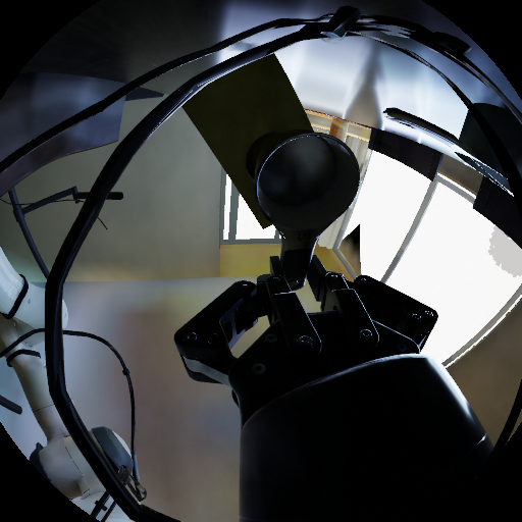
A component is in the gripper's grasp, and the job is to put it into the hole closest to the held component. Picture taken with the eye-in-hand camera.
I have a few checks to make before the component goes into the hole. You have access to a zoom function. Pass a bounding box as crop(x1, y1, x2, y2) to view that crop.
crop(200, 70, 370, 240)
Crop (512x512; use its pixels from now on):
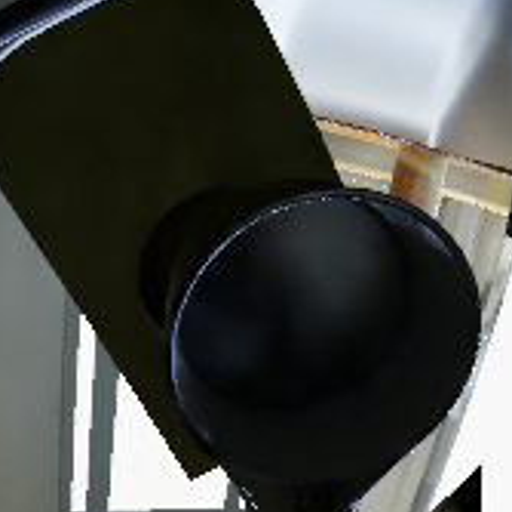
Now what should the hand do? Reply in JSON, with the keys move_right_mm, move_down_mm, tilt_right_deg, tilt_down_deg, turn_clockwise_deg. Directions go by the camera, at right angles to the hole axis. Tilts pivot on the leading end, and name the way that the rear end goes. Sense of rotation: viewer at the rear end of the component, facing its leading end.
{"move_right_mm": 0.6, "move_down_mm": 12.1, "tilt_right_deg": 0, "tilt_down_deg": -5, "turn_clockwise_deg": 0}
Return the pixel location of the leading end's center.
(293, 300)
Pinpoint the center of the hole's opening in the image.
(236, 279)
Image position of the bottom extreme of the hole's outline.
(233, 368)
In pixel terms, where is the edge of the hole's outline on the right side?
(329, 280)
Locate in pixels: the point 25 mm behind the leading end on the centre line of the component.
(329, 348)
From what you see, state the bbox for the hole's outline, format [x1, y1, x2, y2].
[137, 183, 329, 368]
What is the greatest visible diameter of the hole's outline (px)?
193 px
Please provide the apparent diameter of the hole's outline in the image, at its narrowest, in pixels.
181 px
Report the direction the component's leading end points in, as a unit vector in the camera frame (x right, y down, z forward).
[-0.13, -0.72, 0.69]
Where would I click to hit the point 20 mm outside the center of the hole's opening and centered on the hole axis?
(249, 295)
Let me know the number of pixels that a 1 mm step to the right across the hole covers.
3.0
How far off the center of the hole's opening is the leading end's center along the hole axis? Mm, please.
Unclear at this size: about 63 to 86 mm. A closer look would help.
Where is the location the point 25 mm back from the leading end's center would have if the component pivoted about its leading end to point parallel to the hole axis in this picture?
(329, 337)
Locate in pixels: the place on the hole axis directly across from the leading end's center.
(292, 349)
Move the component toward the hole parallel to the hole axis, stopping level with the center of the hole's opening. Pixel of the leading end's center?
(235, 243)
